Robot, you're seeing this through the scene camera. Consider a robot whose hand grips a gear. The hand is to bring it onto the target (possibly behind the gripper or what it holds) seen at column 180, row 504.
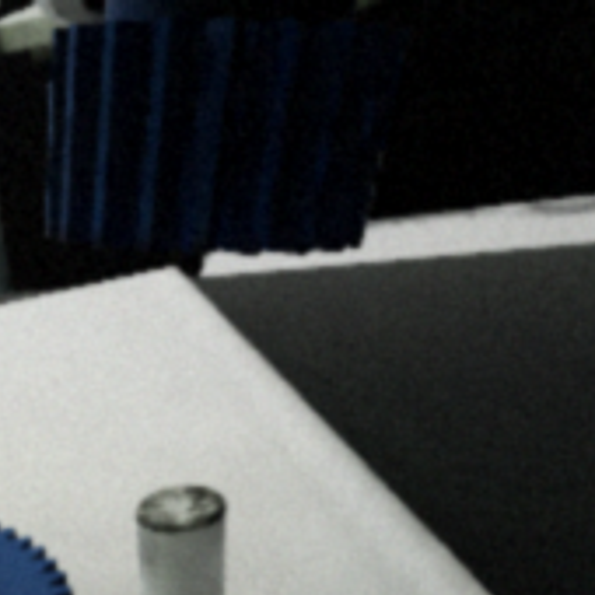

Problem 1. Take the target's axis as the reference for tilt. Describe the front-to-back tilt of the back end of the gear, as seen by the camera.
Leaning away from the camera

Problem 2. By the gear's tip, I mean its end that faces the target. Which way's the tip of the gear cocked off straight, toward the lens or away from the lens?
Toward

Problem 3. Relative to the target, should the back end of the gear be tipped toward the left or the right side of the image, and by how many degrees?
Toward the left side, 9 degrees

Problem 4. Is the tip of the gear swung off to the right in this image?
No.

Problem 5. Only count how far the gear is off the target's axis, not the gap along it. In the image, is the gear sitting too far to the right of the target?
Yes

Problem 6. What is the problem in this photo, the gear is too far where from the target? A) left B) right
B

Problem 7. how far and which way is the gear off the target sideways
2 mm right
